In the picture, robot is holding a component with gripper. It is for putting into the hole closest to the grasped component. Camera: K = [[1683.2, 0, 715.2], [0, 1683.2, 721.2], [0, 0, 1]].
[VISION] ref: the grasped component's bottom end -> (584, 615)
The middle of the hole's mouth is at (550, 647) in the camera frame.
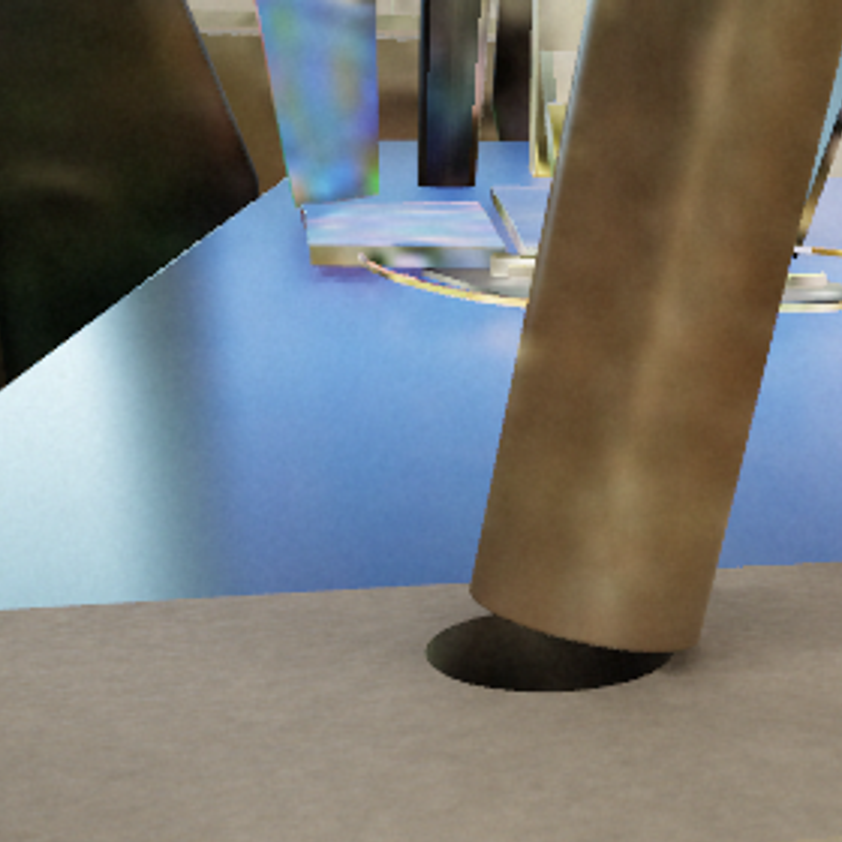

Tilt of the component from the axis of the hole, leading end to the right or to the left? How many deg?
13 deg left
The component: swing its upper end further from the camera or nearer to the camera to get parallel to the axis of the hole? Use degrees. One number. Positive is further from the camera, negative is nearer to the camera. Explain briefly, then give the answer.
If it were straight, the component would be seen about 71° from end-on
It's seen about 77° from end-on
Its upper end leans 77 - 71 = 6° further from the camera, so its leading end points nearer to the camera
Answer: -6
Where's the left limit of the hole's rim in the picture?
(425, 649)
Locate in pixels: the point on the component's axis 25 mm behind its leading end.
(643, 349)
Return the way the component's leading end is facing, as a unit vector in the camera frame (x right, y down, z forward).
[-0.23, 0.93, 0.27]
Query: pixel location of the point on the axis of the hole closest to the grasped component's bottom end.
(549, 616)
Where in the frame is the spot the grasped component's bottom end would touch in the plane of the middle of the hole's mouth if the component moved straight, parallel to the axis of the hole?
(585, 646)
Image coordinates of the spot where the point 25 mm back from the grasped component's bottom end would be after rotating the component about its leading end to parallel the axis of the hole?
(581, 345)
